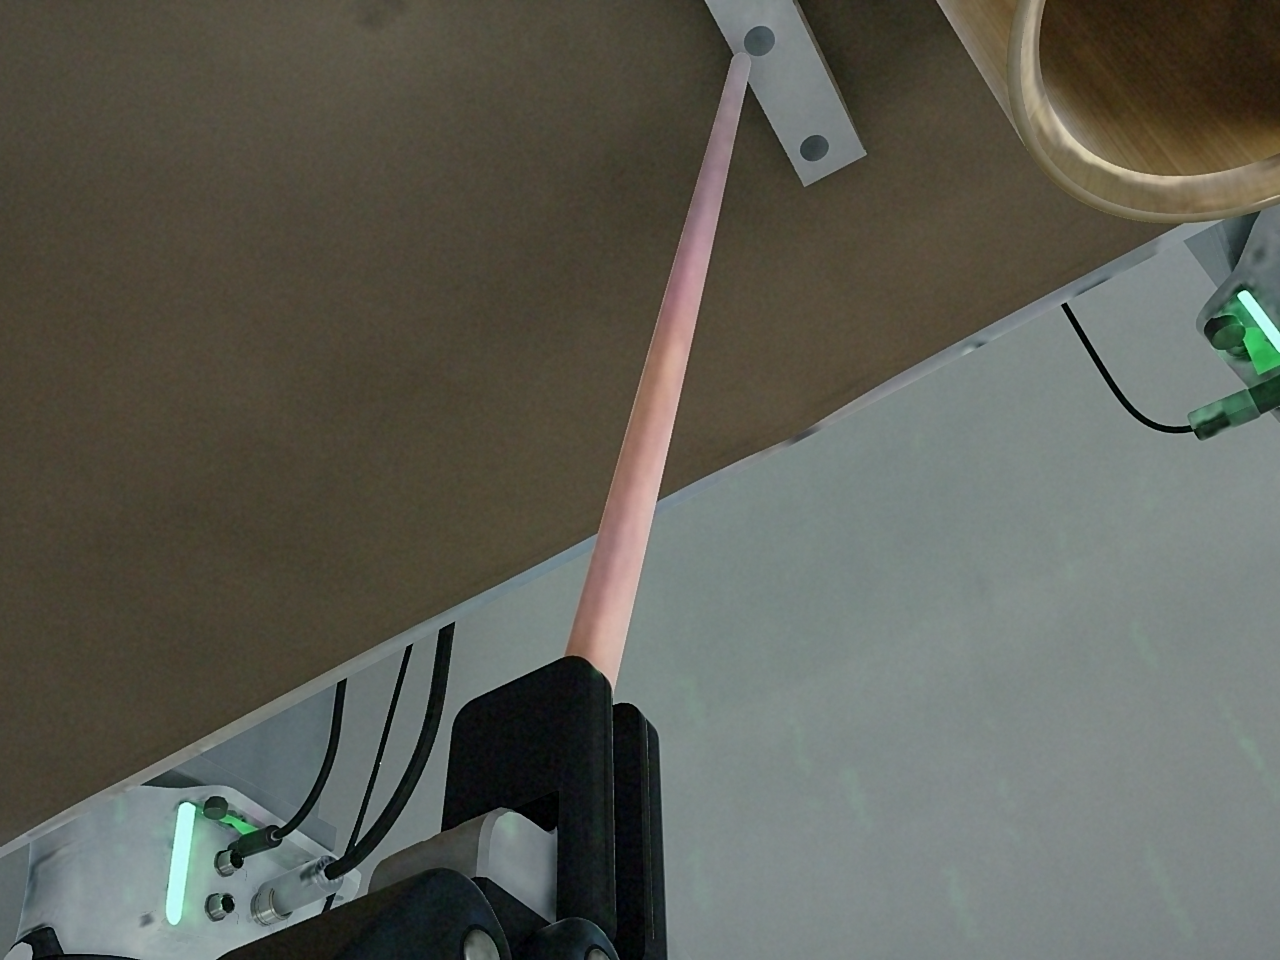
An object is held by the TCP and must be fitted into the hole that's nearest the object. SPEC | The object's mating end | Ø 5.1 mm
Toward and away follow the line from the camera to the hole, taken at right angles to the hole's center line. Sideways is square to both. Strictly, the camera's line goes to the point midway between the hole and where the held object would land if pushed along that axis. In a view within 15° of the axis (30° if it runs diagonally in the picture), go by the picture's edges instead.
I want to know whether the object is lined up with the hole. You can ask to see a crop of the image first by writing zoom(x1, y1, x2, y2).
zoom(680, 0, 810, 130)
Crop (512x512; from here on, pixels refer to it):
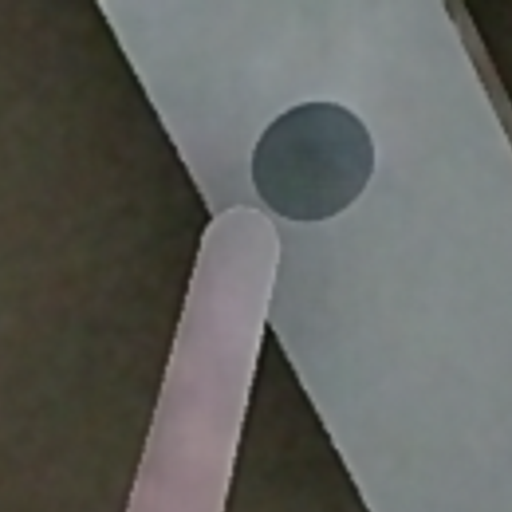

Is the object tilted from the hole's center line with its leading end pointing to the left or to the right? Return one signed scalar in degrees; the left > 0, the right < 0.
-14

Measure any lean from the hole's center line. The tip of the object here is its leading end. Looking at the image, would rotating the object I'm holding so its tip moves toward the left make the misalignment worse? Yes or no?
No

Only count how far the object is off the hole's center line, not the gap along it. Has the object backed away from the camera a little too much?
Yes

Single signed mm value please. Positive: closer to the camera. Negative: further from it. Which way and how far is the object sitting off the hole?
-1.8

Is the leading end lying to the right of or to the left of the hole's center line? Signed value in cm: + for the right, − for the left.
-0.52

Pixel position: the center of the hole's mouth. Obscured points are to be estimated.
(312, 162)

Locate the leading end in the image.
(244, 233)

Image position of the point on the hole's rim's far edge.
(330, 217)

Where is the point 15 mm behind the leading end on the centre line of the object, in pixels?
(215, 350)

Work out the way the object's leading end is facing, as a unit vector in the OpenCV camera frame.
[0.18, -0.71, 0.68]

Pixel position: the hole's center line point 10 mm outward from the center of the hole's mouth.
(337, 234)

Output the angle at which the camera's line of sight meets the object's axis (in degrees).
27

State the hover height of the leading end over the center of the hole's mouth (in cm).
0.18

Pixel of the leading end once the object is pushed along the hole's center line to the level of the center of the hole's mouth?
(240, 220)

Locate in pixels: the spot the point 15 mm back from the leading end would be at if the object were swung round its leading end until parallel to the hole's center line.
(279, 345)
